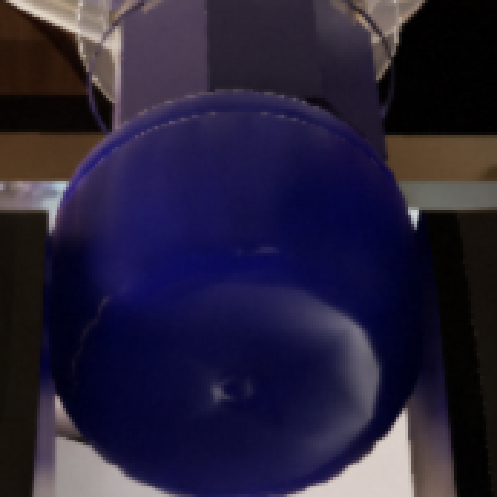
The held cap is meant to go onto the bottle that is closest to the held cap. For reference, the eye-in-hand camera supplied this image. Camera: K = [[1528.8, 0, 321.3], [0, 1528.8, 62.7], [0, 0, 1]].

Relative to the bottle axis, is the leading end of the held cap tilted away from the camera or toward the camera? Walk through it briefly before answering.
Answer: Leading end at [231, 231]
20 mm back along its center line: [241, 385]
If it were straight, that would be at [239, 426]
The difference has a component of 34.6 px toward the camera
At about 6.97 px/mm, that's 34.6 / 6.97 = 5.0 mm
Its tail end leans asin(5.0 / 20) = 14° that way, so its leading end points away from the camera
Answer: away

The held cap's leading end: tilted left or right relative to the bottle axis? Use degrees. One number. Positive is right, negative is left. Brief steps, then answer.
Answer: Leading end at [231, 231]
20 mm back along its center line: [241, 385]
If it were straight, that would be at [239, 426]
The difference has a component of 3.4 px right
At about 12.68 px/mm, that's 3.4 / 12.68 = 0.3 mm
Its tail end leans asin(0.3 / 20) = 1° that way, so its leading end points left
Answer: -1

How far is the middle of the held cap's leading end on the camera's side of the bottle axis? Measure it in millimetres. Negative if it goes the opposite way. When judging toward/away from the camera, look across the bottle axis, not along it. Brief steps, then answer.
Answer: Leading end at [231, 231], bottle at [247, 185]
Gap along the axis ≈ 7.0 mm
Pushed straight on, it lands at [229, 172]
Its miss has a component of 14.4 px toward the camera
Scale that way ≈ 7.05 px/mm
Offset = 14.4 / 7.05 = 2.0 mm
Answer: 2.0

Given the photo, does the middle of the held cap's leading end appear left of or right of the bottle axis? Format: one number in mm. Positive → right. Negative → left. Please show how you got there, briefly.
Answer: Leading end at [231, 231], bottle at [247, 185]
Gap along the axis ≈ 7.0 mm
Pushed straight on, it lands at [229, 172]
Its miss has a component of 17.5 px left
Scale that way ≈ 10.77 px/mm
Offset = 17.5 / 10.77 = 1.6 mm
Answer: -1.6

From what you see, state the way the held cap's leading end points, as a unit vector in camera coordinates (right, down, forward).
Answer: [-0.09, -0.51, 0.86]

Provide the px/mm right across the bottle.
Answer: 10.7
